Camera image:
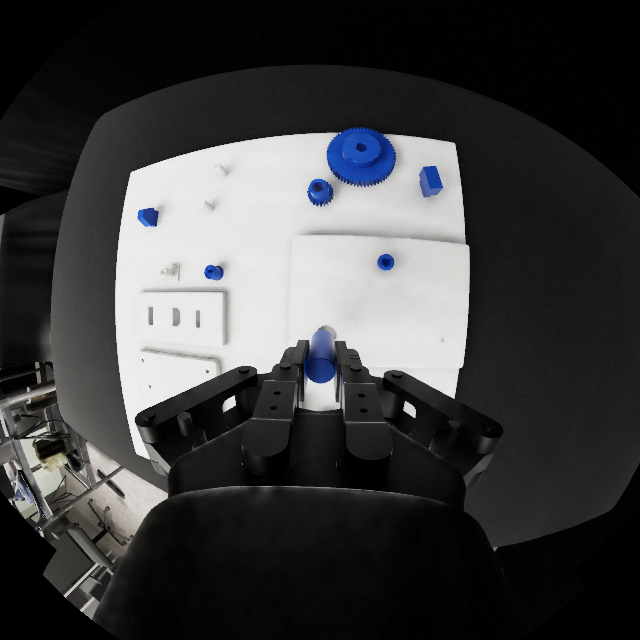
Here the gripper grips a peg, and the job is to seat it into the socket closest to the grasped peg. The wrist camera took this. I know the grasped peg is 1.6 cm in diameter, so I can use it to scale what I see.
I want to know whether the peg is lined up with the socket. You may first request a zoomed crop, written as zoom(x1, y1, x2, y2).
zoom(280, 300, 380, 400)
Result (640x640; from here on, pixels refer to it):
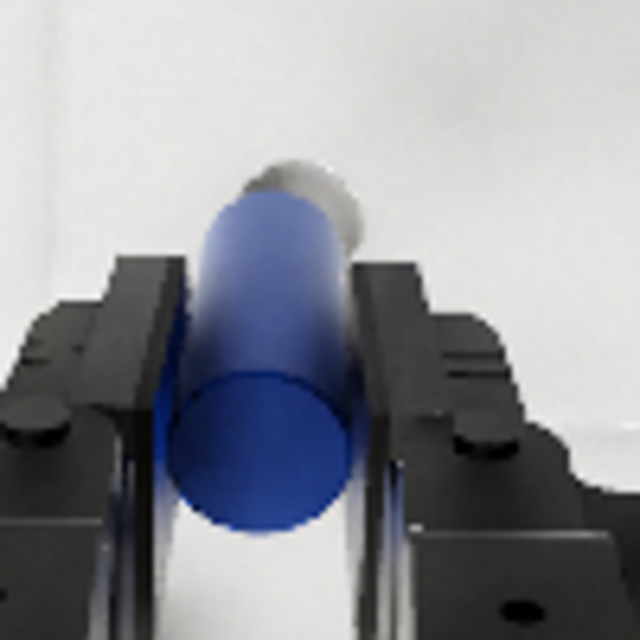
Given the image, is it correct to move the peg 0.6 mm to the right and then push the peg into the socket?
Not yet. Swing the peg's tail end 5 degrees to the left and 11 degrees toward the top of the picture, pivoting on its leading end. Then make that move, and slide it straight in.
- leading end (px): (272, 257)
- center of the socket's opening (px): (296, 227)
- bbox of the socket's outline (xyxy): [230, 160, 363, 293]
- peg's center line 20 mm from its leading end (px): (267, 325)
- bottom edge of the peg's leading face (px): (272, 322)
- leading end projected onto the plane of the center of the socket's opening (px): (292, 229)
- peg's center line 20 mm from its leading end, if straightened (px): (249, 287)
